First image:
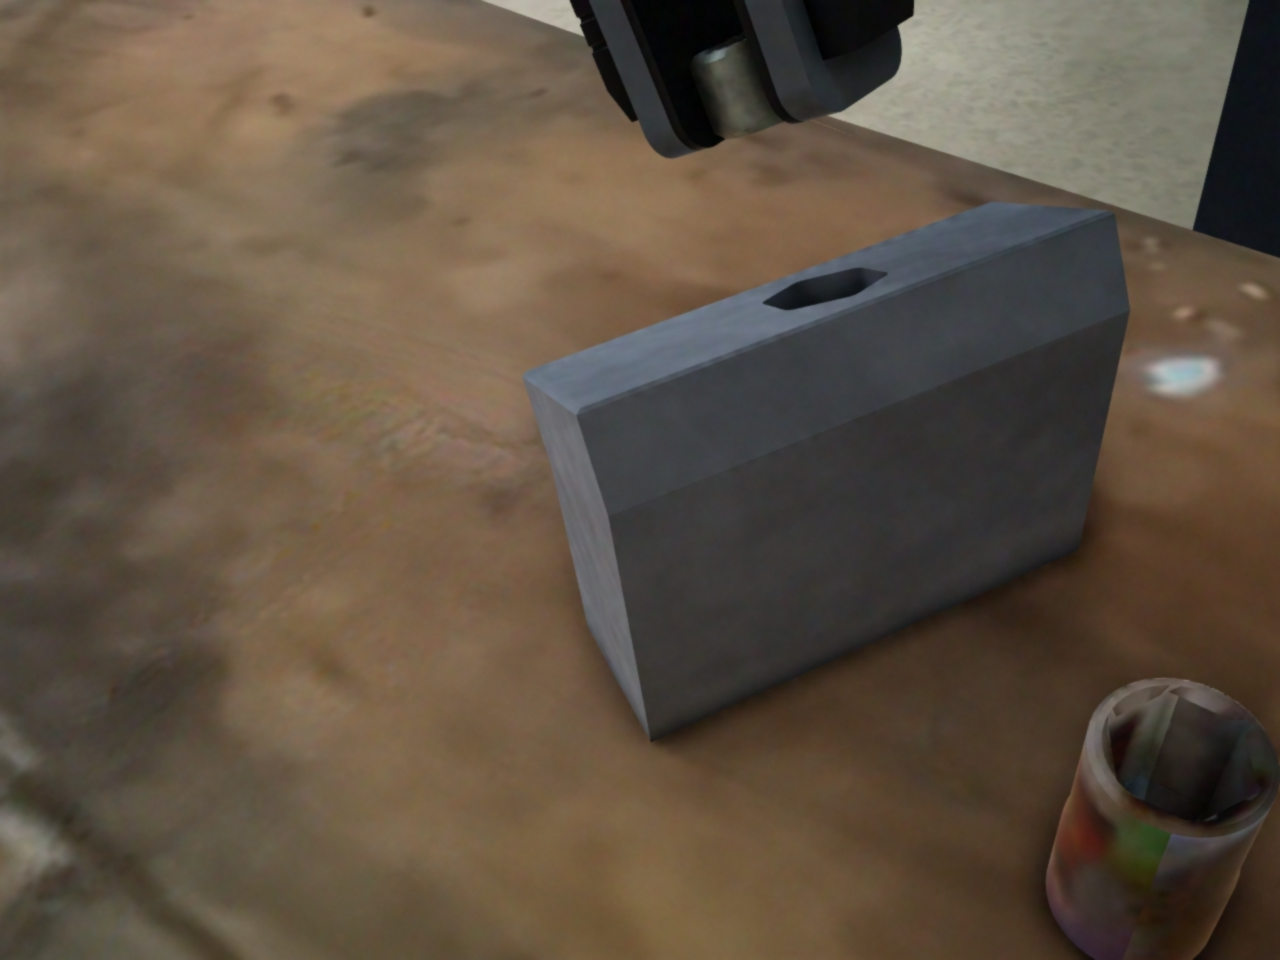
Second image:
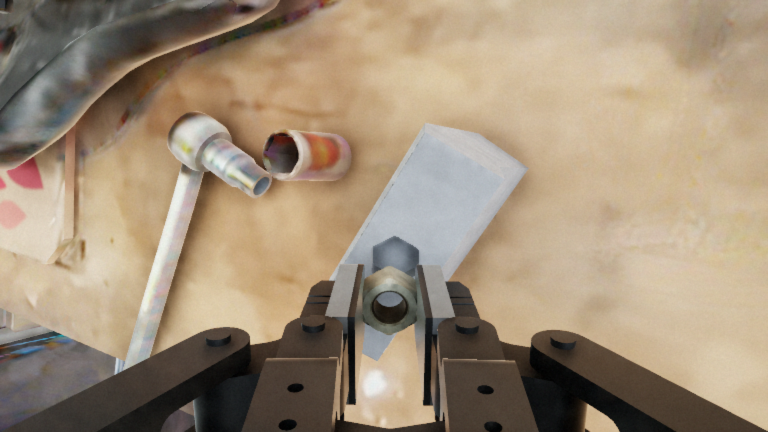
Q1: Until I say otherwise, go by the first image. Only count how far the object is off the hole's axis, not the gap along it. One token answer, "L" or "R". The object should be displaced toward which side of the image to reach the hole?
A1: R
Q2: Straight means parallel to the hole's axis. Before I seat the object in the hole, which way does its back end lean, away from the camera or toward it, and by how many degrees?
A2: Toward the camera, by 2 degrees.
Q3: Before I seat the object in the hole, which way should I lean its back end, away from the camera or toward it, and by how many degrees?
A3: Away from the camera, by 2 degrees.
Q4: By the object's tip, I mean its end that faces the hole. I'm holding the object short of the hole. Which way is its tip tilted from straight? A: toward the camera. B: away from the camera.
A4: B
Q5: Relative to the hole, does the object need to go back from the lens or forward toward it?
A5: Back from the lens, 1.3 mm.
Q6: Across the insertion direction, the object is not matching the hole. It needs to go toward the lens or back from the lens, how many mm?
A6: Back from the lens, 1.3 mm.
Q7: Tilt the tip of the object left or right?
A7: Left
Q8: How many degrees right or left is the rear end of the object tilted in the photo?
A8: 6° left.
